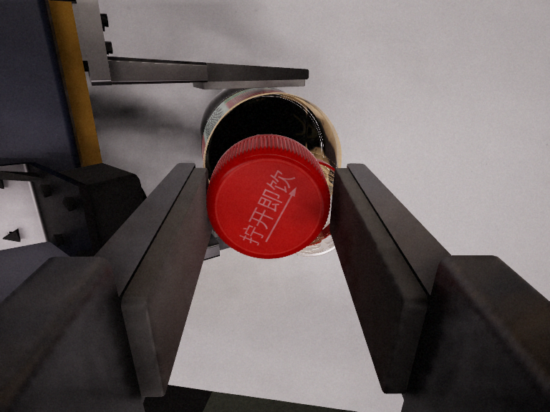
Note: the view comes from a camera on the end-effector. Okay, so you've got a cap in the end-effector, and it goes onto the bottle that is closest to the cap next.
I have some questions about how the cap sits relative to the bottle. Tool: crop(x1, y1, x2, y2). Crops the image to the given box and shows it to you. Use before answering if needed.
crop(100, 40, 410, 350)
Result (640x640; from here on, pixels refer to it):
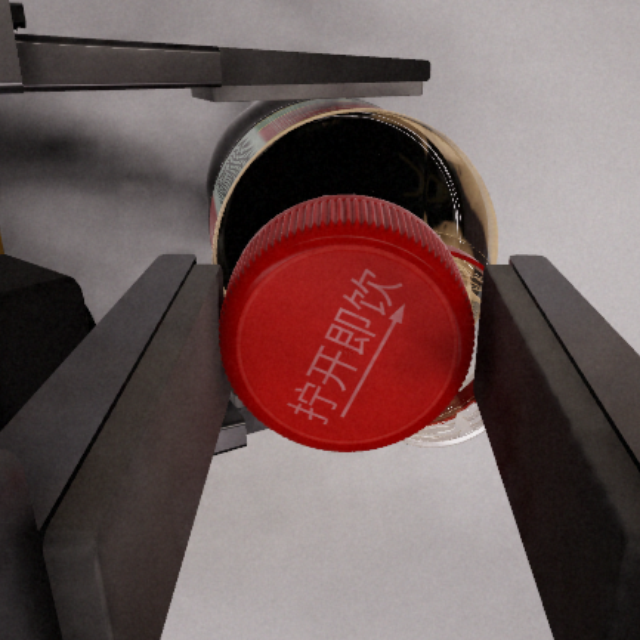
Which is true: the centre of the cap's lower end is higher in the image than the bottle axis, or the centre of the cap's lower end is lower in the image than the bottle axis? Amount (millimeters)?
11.7 mm higher
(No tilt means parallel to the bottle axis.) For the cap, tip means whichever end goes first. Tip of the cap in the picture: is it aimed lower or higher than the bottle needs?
higher
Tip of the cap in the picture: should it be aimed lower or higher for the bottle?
lower
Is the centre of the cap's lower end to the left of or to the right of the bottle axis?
Left
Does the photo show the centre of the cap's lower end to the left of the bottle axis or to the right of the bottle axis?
Left
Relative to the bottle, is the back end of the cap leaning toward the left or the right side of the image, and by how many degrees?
Toward the left side, 11 degrees
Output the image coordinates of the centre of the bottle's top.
[446, 372]
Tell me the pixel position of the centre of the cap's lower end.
[346, 308]
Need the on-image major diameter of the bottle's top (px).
177
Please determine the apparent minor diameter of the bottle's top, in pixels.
152
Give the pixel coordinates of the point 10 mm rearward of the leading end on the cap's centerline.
[347, 341]
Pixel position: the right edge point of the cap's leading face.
[462, 308]
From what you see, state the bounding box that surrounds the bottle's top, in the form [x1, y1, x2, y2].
[360, 288, 528, 448]
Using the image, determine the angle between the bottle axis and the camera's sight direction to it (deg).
31
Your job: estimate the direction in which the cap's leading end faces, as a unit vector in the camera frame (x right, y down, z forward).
[-0.03, -0.43, 0.90]
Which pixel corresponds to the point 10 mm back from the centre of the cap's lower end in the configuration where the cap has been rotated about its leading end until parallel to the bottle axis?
[363, 336]
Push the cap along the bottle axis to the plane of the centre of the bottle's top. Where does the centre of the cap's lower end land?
[342, 301]
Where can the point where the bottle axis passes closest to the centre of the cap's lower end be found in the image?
[452, 380]
